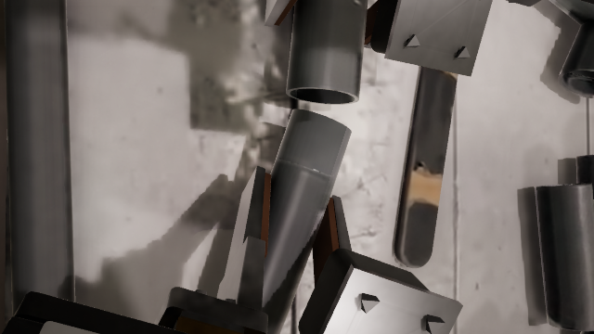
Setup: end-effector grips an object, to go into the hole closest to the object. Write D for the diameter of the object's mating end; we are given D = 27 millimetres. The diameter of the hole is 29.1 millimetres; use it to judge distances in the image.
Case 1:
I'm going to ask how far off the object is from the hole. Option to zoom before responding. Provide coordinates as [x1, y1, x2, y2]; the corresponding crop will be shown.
[200, 40, 480, 320]
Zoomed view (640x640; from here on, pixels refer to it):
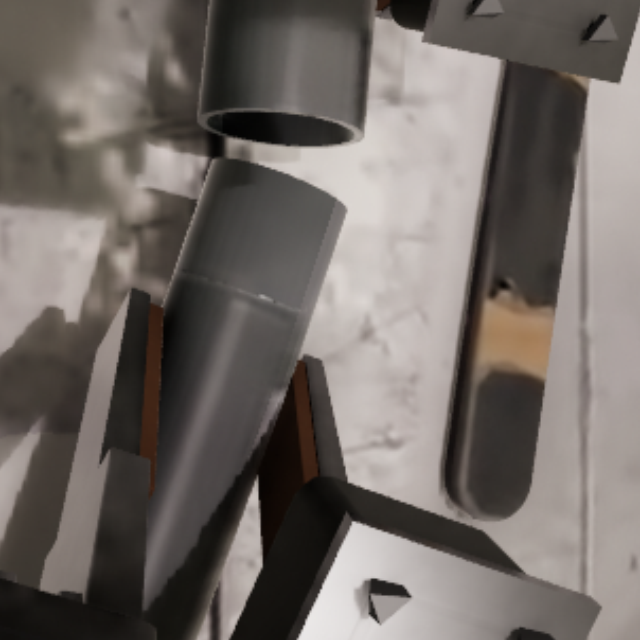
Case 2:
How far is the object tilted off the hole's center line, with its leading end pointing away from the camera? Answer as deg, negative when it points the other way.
2.6
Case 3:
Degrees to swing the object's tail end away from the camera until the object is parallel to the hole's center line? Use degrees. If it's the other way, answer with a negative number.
2.6
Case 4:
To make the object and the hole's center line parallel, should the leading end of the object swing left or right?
Left
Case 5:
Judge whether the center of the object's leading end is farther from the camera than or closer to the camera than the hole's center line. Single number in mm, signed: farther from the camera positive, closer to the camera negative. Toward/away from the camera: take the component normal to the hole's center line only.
-10.8
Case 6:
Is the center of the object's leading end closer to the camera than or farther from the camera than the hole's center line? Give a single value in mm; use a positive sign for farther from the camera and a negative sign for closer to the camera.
-10.8
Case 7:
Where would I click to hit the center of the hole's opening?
[280, 127]
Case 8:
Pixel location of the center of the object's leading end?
[279, 186]
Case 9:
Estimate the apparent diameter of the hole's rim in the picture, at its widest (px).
149 px
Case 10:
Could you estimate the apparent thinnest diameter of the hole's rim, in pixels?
31 px
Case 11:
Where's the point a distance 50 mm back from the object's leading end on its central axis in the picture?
[185, 440]
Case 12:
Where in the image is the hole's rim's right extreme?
[355, 134]
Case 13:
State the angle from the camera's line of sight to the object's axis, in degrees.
78.8°
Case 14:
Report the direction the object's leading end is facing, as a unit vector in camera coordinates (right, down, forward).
[0.35, -0.93, 0.09]
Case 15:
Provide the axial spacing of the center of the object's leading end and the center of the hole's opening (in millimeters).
13.5 mm
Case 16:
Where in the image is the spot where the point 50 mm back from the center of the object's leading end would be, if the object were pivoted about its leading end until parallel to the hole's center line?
[251, 455]
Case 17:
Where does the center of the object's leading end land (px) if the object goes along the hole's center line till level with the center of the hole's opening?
[286, 115]
